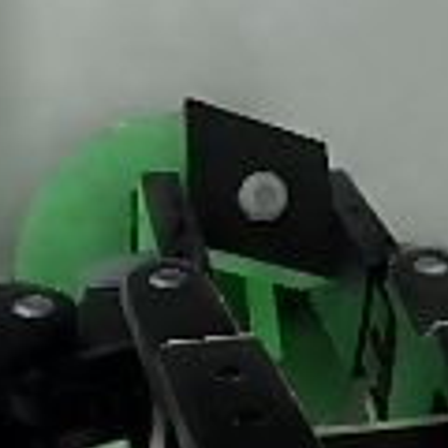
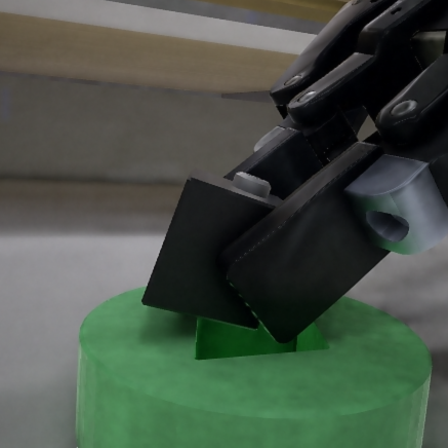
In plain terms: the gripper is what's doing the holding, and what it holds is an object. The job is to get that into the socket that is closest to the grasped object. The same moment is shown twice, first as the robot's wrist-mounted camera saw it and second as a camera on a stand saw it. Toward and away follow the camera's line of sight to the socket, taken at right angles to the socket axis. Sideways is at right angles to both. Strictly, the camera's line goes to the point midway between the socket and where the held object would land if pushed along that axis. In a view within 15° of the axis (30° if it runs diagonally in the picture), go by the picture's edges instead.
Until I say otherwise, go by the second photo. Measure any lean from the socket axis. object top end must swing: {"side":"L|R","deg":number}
{"side":"L","deg":16.7}

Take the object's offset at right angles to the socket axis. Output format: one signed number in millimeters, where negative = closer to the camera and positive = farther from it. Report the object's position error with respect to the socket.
1

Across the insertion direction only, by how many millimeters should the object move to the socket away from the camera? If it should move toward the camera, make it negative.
-1 mm

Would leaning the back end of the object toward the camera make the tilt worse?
No

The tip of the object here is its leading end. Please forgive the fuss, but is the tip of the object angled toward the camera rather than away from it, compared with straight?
Yes

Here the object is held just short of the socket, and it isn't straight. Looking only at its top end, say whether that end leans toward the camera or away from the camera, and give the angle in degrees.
Away from the camera, 1.7°

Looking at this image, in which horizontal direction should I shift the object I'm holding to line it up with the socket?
To the right.
